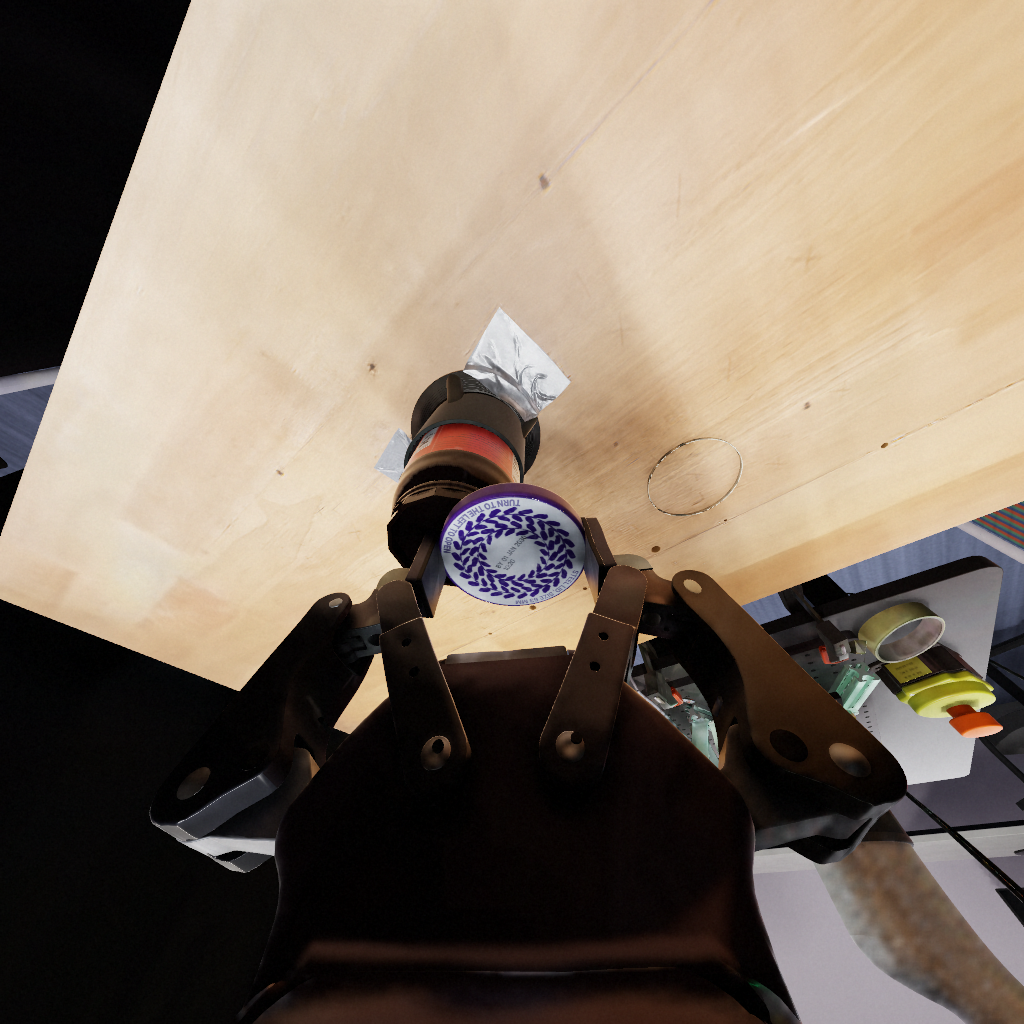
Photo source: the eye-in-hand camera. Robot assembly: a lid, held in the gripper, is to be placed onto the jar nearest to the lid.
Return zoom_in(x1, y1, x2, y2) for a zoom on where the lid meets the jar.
zoom_in(310, 370, 740, 800)
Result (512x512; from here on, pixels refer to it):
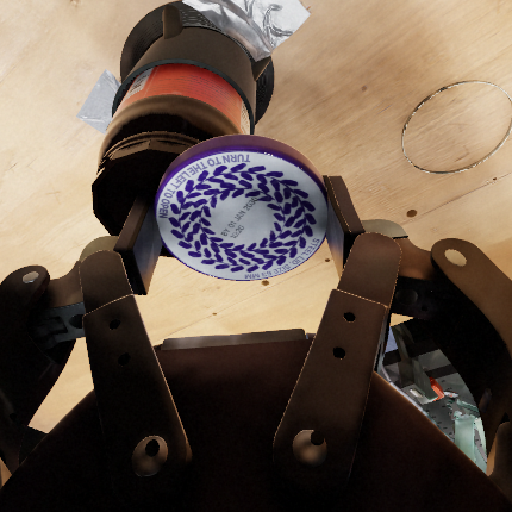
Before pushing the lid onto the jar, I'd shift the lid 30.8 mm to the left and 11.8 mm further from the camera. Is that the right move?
Yes. It's already straight, so go ahead.
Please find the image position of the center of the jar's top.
(163, 209)
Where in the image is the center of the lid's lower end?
(242, 206)
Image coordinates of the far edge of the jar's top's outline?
(160, 257)
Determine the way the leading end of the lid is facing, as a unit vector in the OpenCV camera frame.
[0.01, -0.57, 0.82]
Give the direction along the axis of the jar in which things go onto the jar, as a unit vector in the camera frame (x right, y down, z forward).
[0.01, -0.59, 0.81]
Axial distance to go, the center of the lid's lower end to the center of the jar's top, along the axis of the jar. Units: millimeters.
4.9 mm
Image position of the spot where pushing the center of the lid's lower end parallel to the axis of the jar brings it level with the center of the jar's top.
(242, 198)
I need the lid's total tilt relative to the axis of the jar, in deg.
1 degree
